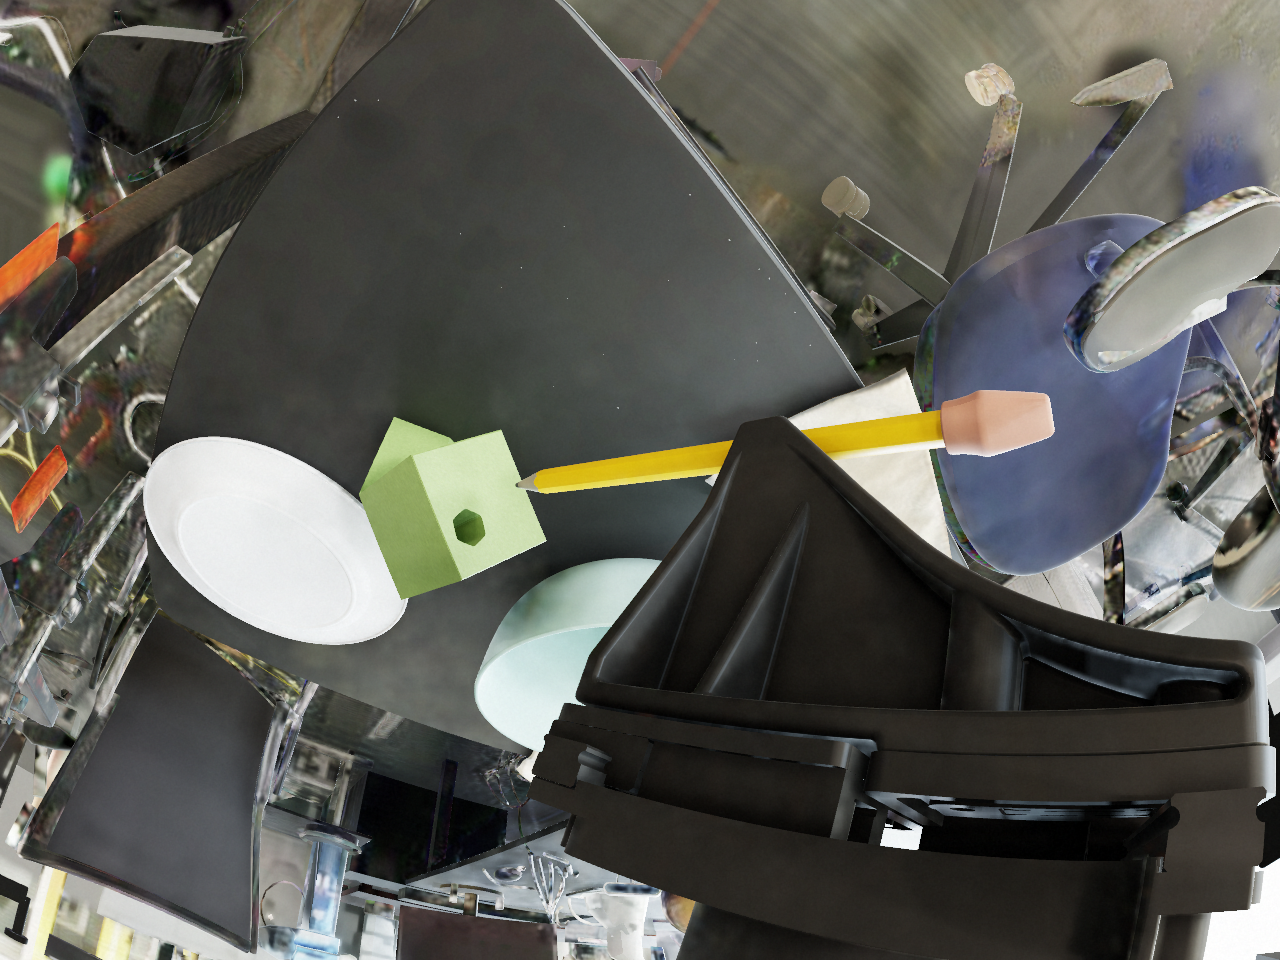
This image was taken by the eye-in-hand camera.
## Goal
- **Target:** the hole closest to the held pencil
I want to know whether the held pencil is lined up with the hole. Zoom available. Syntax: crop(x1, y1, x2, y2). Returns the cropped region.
crop(420, 400, 600, 580)
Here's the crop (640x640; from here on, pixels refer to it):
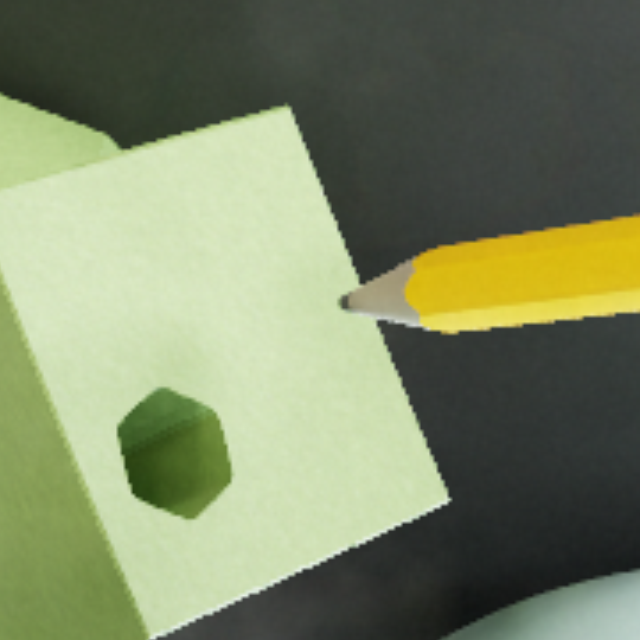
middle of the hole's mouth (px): (175,453)
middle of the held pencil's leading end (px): (343,303)
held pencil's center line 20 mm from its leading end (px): (477,285)
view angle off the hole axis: 34°
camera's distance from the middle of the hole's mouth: 22.4 cm
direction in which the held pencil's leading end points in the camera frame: [-0.75, 0.09, 0.65]
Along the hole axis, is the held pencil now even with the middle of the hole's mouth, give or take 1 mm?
no
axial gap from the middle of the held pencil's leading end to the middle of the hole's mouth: 18.6 mm
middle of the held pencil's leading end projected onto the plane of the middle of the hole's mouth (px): (242,353)
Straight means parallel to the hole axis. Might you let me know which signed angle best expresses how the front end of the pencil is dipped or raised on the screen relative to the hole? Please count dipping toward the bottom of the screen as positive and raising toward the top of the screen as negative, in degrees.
-11°
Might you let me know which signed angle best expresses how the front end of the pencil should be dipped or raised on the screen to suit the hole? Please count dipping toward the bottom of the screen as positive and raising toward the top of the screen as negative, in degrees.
+11°
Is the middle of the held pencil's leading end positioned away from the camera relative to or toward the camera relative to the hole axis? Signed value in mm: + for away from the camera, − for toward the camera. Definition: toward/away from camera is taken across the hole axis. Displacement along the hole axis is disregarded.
12.9
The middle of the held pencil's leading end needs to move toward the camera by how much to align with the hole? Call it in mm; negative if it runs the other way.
12.9
